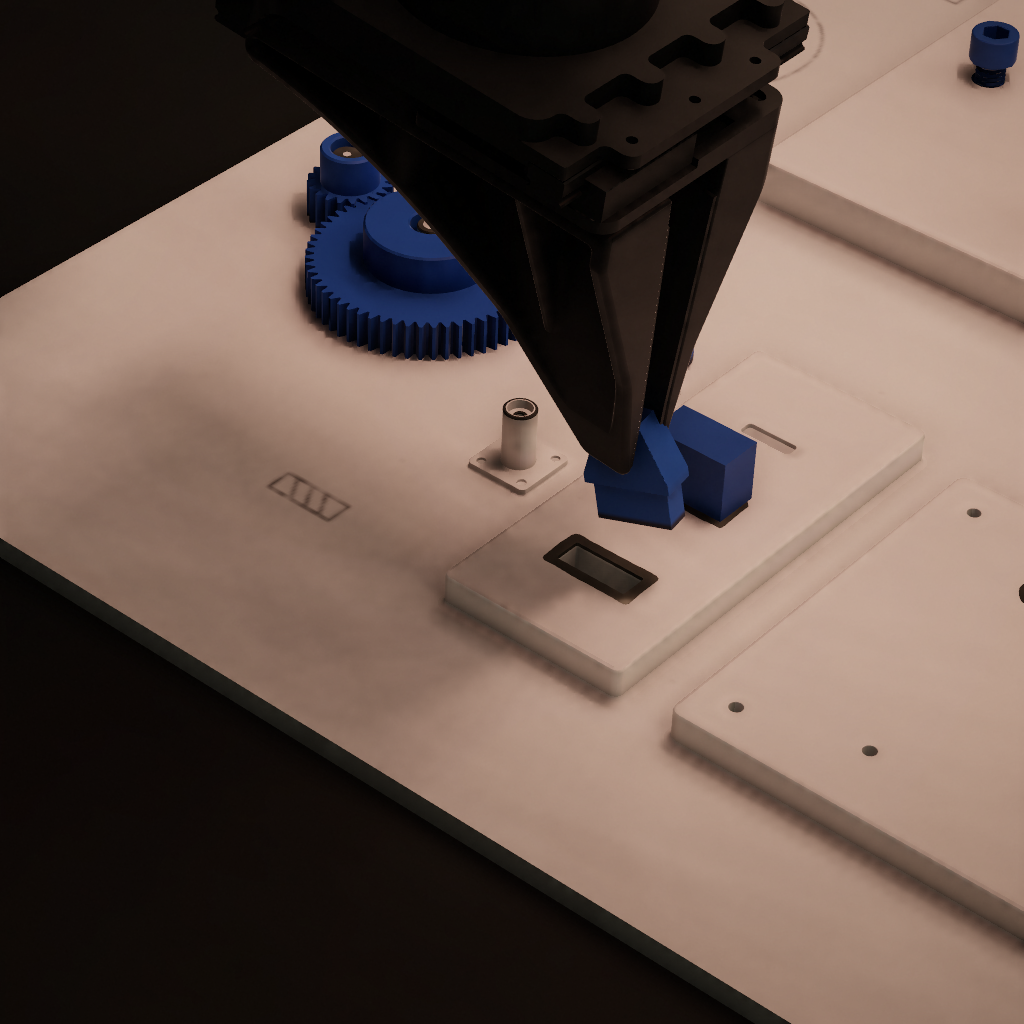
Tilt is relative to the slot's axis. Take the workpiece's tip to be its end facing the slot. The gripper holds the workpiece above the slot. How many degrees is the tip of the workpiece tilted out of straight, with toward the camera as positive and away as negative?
+7.3°
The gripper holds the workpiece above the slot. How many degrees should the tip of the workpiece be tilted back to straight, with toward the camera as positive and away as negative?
-7.3°
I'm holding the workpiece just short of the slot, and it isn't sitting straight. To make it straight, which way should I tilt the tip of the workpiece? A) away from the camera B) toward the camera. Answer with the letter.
A
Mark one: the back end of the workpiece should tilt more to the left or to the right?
right
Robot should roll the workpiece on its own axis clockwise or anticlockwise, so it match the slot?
clockwise
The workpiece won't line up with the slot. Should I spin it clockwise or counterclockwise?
Spin it 10.4° clockwise.
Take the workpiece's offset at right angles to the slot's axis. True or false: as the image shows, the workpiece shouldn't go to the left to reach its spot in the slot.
False
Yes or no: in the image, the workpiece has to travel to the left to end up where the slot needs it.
Yes
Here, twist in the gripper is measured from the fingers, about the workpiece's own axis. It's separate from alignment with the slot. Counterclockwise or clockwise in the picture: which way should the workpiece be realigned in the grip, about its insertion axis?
clockwise
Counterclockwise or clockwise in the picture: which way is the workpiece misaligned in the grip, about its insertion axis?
counterclockwise
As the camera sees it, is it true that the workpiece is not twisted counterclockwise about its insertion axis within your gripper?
No
